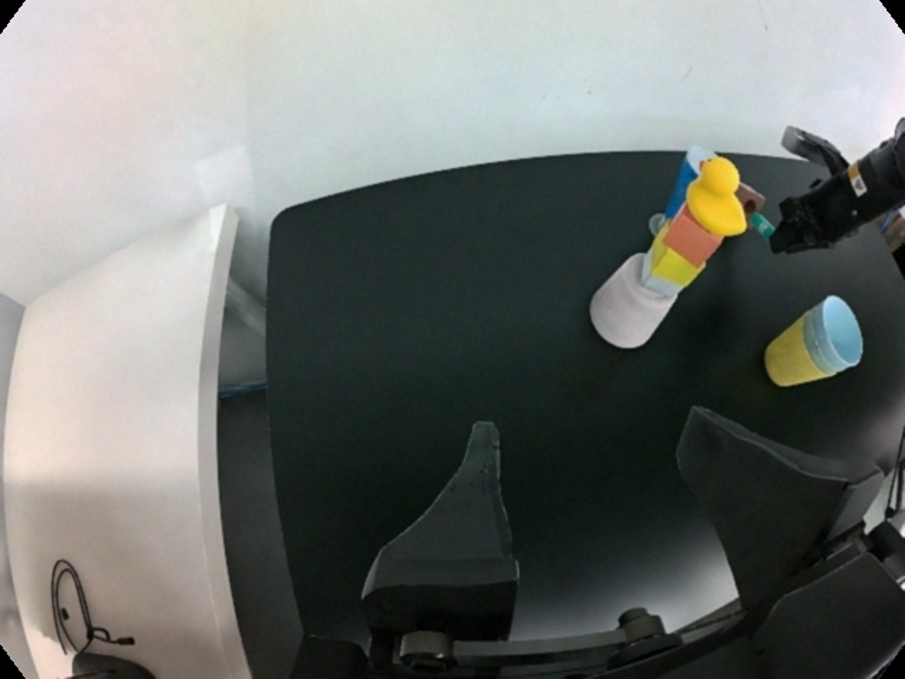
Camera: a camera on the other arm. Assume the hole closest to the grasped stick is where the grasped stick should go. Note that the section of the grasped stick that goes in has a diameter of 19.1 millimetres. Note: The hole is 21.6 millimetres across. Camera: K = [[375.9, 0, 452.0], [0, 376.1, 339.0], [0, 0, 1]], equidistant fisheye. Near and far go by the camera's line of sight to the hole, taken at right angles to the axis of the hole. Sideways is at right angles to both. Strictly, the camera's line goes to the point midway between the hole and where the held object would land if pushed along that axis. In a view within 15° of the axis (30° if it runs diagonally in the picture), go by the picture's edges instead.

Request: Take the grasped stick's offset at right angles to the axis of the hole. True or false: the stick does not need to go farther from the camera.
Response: True
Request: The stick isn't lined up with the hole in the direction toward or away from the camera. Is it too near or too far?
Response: Too far
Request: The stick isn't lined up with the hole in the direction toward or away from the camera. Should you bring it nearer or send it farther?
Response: Nearer
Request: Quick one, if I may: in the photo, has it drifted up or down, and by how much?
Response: Down, 8.1 mm
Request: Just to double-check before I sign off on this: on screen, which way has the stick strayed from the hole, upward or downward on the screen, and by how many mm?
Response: Downward, 8.1 mm
